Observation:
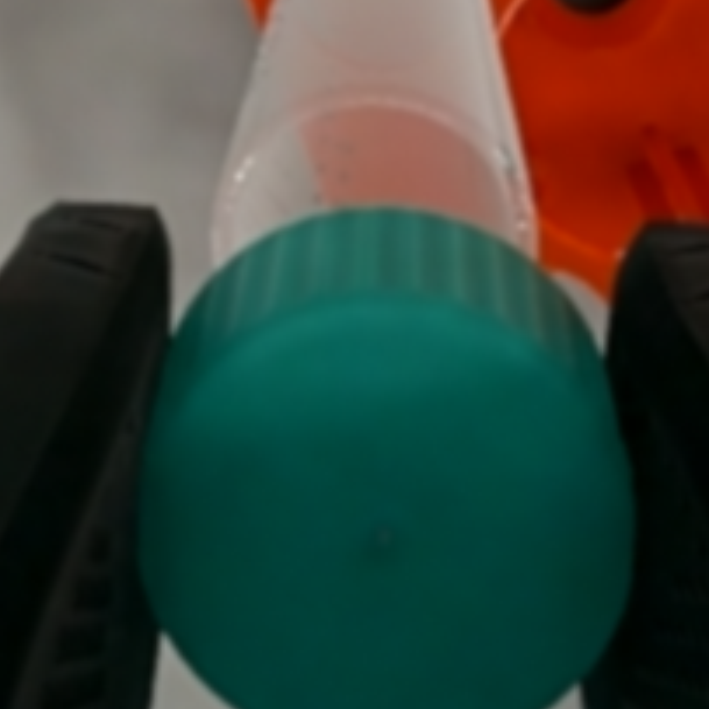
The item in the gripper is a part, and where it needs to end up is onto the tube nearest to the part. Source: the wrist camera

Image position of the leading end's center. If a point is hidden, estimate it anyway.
(383, 421)
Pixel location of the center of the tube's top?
(372, 241)
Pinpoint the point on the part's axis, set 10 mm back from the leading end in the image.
(382, 533)
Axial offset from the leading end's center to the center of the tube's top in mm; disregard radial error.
8.4 mm
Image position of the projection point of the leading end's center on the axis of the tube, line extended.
(371, 307)
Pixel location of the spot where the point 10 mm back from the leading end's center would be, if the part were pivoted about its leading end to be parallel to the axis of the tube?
(383, 533)
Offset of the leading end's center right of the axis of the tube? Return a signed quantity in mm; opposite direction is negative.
+0.6
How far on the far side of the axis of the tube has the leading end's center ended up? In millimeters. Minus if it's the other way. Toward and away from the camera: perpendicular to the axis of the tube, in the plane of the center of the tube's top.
+5.7
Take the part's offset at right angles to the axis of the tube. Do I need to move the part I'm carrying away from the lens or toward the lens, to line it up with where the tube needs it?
I need to move it toward the lens.
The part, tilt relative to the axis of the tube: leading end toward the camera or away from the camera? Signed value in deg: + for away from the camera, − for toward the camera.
0
